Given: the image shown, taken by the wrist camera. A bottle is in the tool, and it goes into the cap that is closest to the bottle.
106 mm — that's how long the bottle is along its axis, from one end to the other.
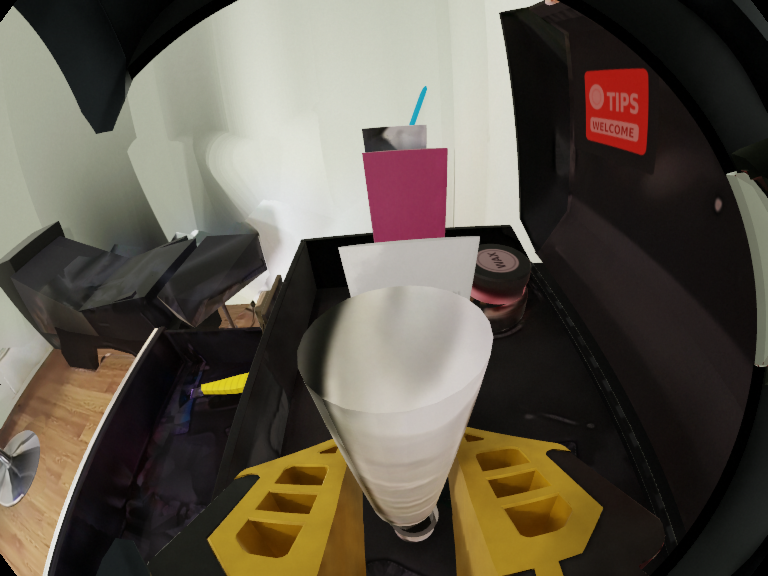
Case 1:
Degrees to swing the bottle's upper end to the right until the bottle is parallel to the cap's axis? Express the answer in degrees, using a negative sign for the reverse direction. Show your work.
Bottom at [404, 511]
50 mm back along its center line: [402, 470]
If it were straight, that would be at [399, 470]
The difference has a component of 2.8 px to the right
At about 3.42 px/mm, that's 2.8 / 3.42 = 0.8 mm
Its upper end leans asin(0.8 / 50) = 1° that way, so its bottom points to the left
Answer: -1
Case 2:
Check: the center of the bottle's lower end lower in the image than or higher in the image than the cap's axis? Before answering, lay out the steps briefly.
Bottom at [404, 511], cap at [413, 515]
Gap along the axis ≈ 19.2 mm
Pushed straight in, it lands at [405, 520]
Its miss has a component of 5.0 px toward the bottom of the picture
Scale that way ≈ 1.89 px/mm
Offset = 5.0 / 1.89 = 2.6 mm
Answer: lower
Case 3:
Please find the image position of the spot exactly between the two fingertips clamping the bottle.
[402, 441]
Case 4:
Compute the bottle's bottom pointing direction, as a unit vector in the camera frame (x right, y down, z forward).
[0.06, 0.81, 0.58]
